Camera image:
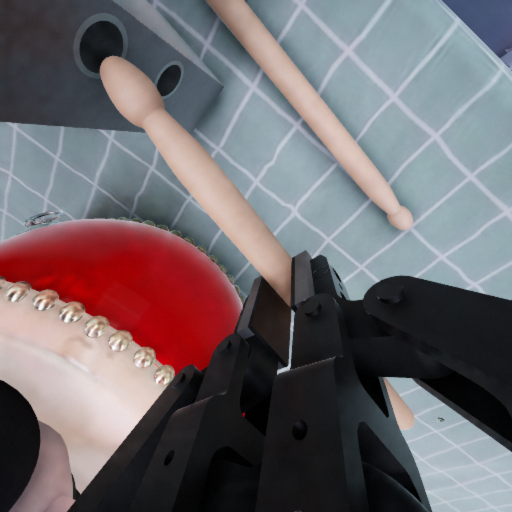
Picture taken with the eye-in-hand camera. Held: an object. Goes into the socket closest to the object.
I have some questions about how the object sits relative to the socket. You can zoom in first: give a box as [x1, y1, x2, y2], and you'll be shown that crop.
[0, 0, 300, 300]
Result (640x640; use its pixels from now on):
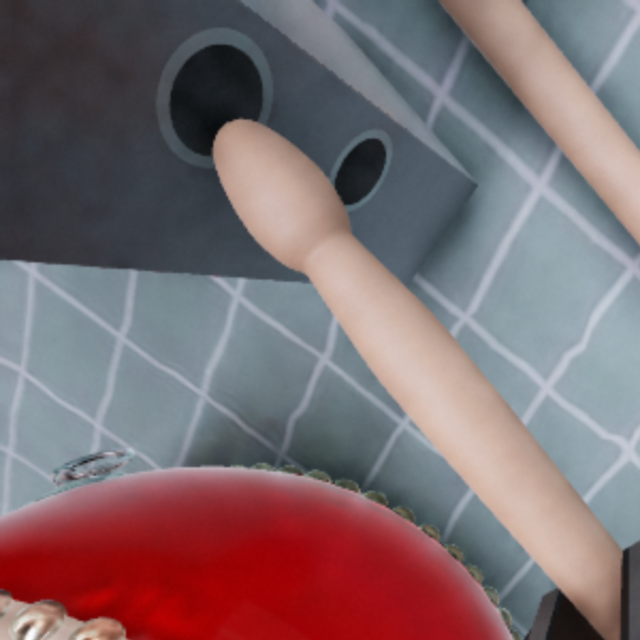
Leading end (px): [228, 133]
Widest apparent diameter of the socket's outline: 114 px
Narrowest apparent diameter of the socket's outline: 92 px
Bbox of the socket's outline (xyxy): [169, 44, 263, 156]
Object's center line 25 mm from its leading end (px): [358, 289]
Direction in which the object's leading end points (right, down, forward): [-0.61, -0.71, -0.34]
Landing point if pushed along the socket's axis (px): [194, 97]
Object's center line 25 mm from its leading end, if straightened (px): [364, 272]
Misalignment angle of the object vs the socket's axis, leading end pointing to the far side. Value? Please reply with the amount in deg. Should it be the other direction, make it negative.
-8
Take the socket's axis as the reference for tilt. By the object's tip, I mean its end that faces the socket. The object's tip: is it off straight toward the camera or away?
Toward, by 8°.
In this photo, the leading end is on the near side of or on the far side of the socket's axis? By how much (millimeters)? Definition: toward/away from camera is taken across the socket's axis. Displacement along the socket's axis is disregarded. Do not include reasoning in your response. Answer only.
3.9 mm to the near side
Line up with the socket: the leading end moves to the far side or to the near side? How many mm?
3.9 mm to the far side
